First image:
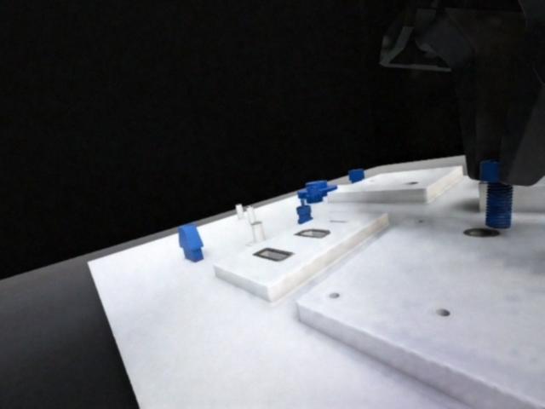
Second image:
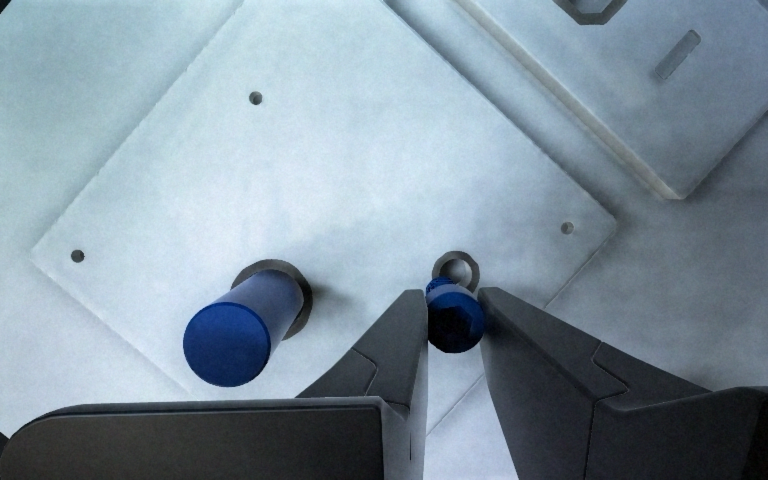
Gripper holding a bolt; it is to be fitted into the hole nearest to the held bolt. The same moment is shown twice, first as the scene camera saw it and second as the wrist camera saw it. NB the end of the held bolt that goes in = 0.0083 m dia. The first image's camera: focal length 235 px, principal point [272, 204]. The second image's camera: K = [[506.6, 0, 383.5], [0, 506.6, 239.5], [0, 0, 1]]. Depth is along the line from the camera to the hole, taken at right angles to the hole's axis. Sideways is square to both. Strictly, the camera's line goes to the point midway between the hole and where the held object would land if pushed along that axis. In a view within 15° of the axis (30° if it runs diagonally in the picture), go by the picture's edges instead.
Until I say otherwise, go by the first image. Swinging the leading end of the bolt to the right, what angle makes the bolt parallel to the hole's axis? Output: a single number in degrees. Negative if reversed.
3
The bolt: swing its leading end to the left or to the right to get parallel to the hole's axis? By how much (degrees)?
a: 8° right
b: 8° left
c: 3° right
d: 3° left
c
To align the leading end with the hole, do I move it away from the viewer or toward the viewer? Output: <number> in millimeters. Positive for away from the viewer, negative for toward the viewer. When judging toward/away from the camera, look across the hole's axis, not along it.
1.4
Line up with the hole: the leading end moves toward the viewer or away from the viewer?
away
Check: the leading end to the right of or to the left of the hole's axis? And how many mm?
right, 5.5 mm
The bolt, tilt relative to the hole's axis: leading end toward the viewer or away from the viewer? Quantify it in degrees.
away, 1°
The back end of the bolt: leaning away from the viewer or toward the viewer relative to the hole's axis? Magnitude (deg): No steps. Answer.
toward, 1°
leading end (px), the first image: [497, 225]
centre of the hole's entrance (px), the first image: [481, 232]
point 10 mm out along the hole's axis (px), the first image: [480, 211]
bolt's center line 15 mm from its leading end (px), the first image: [499, 192]
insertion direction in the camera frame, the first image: [0.18, 0.97, 0.15]
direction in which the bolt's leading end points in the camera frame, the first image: [0.15, 0.97, 0.20]
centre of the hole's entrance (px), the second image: [455, 275]
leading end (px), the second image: [441, 291]
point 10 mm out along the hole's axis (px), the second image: [462, 281]
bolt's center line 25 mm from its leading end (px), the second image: [452, 318]
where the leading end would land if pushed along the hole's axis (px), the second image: [439, 289]
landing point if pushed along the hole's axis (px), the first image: [497, 234]
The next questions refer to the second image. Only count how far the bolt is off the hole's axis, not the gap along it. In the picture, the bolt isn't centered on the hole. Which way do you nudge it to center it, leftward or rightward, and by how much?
Rightward, 4.3 mm
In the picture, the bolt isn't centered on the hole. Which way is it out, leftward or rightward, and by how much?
Leftward, 4.3 mm
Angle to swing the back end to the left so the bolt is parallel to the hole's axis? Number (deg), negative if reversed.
-3
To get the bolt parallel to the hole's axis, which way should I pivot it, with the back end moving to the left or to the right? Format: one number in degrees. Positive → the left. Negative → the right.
-3
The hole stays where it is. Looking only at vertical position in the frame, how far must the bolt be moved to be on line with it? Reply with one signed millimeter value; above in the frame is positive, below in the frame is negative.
+3.7 mm
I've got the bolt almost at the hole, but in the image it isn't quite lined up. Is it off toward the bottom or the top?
bottom
